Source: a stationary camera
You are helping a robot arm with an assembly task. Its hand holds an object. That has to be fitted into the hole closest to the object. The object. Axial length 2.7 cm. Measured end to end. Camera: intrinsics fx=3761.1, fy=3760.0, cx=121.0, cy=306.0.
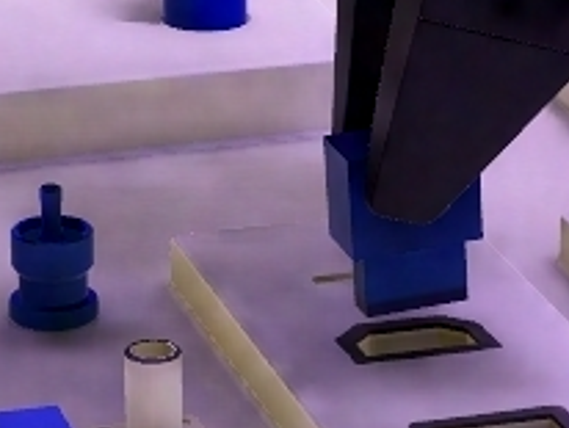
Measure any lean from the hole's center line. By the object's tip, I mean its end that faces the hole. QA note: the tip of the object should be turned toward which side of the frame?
Left
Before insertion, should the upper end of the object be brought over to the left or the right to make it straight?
right
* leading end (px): [409, 299]
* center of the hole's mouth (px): [413, 337]
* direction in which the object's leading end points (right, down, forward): [0.08, 0.92, 0.38]
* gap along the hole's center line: 6.5 mm
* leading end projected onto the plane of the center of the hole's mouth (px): [409, 338]
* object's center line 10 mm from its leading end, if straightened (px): [410, 238]
